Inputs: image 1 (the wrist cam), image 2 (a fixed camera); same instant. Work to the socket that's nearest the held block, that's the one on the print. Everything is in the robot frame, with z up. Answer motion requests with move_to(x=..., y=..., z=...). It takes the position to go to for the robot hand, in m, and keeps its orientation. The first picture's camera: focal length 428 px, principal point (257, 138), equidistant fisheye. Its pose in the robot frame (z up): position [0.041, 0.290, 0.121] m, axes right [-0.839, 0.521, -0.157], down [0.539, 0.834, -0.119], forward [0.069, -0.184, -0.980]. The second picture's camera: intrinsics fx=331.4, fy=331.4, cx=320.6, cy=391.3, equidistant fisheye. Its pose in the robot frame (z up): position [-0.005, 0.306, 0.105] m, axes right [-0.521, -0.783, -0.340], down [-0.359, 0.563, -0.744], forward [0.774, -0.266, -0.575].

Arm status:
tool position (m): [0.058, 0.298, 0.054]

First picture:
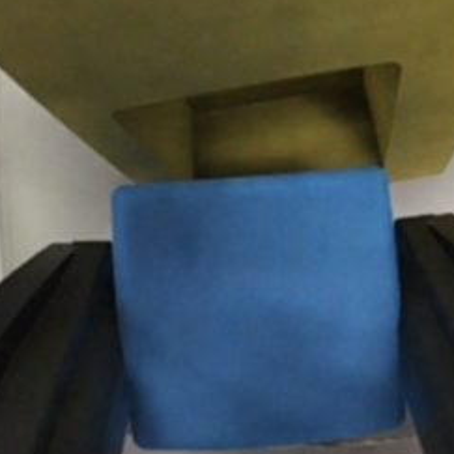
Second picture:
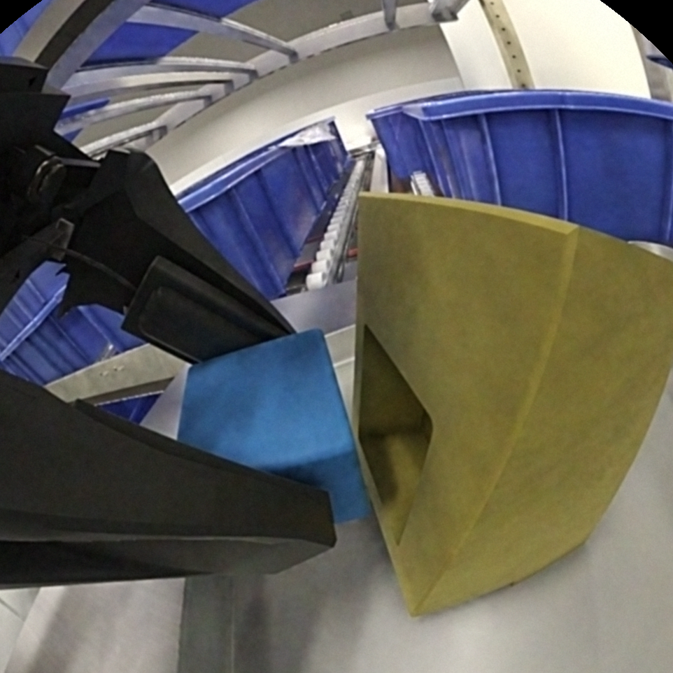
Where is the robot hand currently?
[0.058, 0.298, 0.054]
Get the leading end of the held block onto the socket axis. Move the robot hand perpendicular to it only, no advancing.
move_to(x=0.054, y=0.300, z=0.053)
